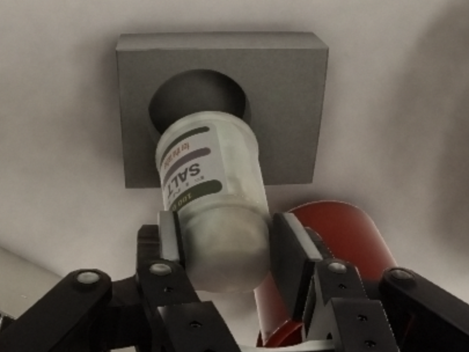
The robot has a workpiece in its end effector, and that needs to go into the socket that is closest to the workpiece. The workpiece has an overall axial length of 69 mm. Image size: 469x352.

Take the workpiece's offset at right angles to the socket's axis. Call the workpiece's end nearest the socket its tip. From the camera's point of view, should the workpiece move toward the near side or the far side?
Toward the near side.
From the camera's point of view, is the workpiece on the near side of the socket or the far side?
The far side.
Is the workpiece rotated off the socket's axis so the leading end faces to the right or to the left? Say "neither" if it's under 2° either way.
neither
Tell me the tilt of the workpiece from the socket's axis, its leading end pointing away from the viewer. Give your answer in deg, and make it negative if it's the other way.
-8
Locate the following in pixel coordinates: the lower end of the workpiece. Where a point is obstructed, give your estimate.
(206, 153)
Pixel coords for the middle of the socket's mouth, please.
(199, 118)
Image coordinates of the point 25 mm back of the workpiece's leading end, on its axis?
(214, 191)
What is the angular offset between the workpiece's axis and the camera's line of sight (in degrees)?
38
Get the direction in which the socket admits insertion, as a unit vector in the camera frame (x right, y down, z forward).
[0.05, -0.45, 0.89]
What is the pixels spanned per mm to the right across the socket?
2.3
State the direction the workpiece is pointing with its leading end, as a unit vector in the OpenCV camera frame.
[-0.01, -0.57, 0.82]
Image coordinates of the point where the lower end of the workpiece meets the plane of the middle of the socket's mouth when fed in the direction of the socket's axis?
(205, 146)
